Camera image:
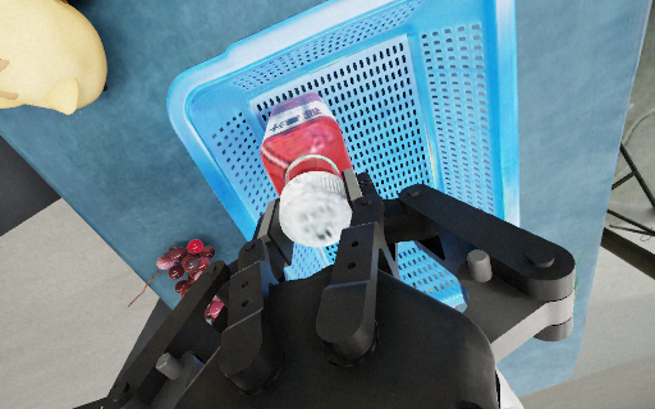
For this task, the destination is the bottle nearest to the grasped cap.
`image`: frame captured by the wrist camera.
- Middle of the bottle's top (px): (315, 194)
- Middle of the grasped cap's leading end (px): (316, 202)
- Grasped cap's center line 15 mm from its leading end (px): (318, 219)
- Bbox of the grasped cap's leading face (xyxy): [280, 171, 351, 228]
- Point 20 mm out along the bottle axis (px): (318, 212)
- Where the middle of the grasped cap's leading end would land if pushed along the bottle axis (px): (315, 198)
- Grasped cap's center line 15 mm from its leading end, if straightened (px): (318, 215)

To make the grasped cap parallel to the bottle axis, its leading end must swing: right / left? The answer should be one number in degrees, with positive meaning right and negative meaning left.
-3

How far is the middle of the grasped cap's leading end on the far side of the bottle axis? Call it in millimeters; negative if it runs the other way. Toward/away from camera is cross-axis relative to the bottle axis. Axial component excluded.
2.1

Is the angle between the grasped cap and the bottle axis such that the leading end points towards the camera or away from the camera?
Towards

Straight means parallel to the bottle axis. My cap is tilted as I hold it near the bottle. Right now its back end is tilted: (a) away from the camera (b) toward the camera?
a
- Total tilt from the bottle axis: 9 degrees
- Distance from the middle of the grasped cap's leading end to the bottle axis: 2.1 mm
